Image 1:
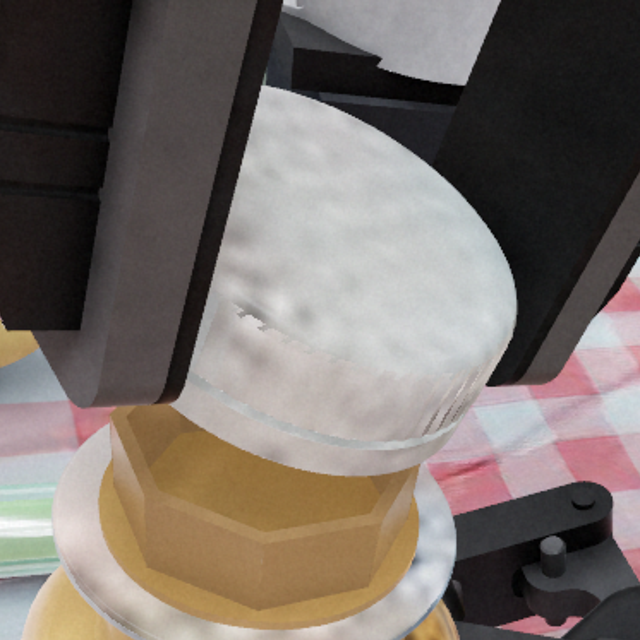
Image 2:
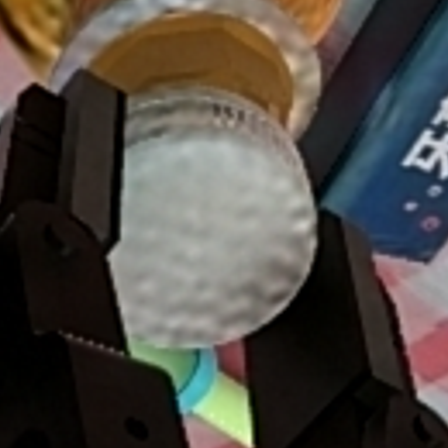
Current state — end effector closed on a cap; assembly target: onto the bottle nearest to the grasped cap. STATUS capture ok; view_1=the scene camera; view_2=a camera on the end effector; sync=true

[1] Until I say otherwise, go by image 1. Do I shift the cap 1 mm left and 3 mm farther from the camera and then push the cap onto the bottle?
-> No. That move goes the wrong way. Swing the cap's tail end 14° left and 4° farther from the camera, pivoting on its leading end. Move the cap 1 mm left and 3 mm closer to the camera. Then push it straight on.
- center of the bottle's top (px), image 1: (271, 434)
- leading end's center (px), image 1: (292, 331)
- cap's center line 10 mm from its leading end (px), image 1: (328, 245)
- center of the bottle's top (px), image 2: (194, 146)
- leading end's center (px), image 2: (181, 197)
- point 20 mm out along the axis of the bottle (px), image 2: (212, 243)
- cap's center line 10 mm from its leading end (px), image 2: (186, 233)
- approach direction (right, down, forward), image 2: [-0.12, -0.70, 0.71]
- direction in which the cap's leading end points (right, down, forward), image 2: [-0.08, -0.50, 0.87]
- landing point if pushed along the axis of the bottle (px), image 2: (172, 149)
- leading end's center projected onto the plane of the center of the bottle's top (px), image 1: (284, 417)
